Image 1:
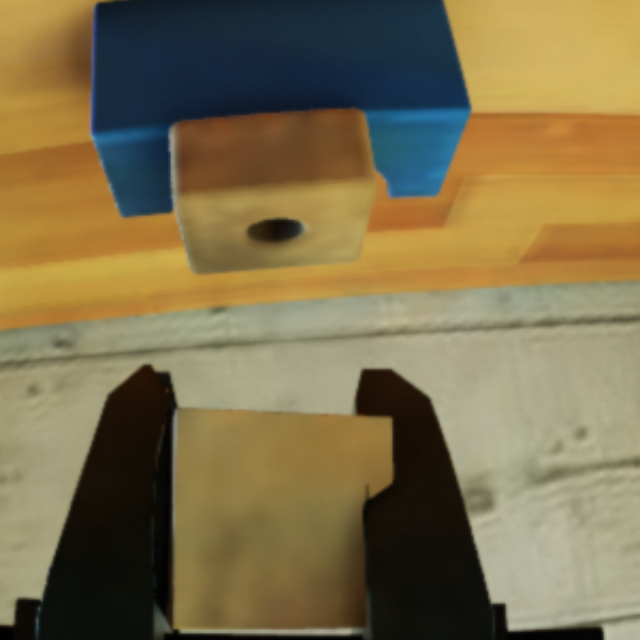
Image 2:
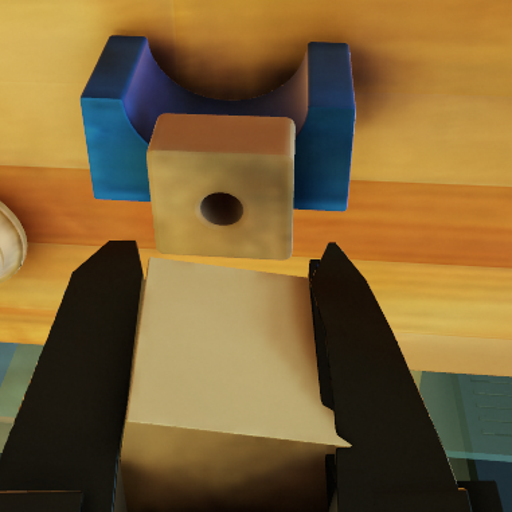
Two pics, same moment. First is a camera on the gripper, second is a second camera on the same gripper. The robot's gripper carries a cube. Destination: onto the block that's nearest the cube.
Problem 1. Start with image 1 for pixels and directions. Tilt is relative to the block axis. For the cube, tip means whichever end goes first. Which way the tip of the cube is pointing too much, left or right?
It points too much to the right.
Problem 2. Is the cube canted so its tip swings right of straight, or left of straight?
Right
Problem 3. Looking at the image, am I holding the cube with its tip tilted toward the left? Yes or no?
No
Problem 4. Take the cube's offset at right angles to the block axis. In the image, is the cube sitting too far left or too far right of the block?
Left
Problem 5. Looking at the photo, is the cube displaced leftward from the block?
Yes
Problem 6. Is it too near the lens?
No
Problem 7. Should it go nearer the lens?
Yes
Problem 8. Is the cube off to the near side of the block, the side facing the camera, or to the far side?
far
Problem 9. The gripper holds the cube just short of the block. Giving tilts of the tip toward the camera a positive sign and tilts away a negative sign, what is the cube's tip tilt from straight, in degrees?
+2°
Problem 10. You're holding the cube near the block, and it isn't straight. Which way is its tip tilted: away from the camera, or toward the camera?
toward
